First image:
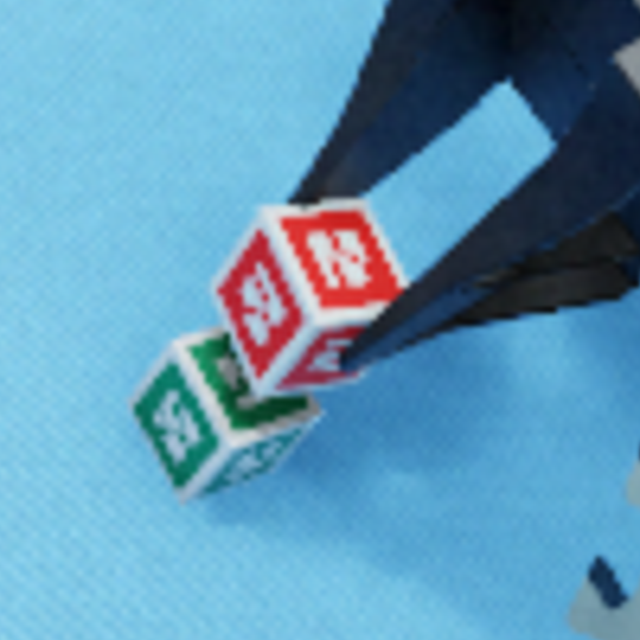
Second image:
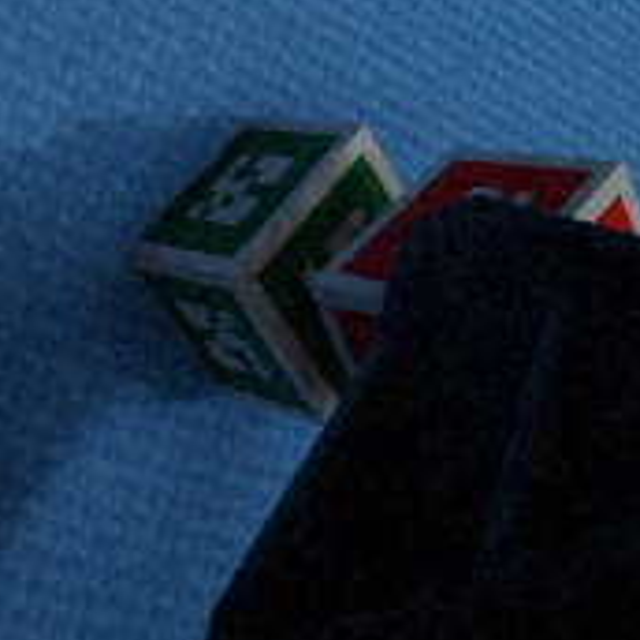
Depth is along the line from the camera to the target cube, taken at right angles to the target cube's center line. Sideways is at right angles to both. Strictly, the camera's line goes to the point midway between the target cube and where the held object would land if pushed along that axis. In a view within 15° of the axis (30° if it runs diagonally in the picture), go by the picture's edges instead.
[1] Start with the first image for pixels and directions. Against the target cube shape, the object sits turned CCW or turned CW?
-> CW
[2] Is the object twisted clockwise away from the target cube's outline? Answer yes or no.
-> Yes
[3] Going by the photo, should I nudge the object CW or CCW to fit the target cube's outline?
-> Nudge it 9° CCW.
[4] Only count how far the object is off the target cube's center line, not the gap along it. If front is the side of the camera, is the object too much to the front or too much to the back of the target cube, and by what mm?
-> Too much to the back, 2.3 mm.
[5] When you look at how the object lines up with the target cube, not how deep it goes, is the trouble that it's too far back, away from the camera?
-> Yes
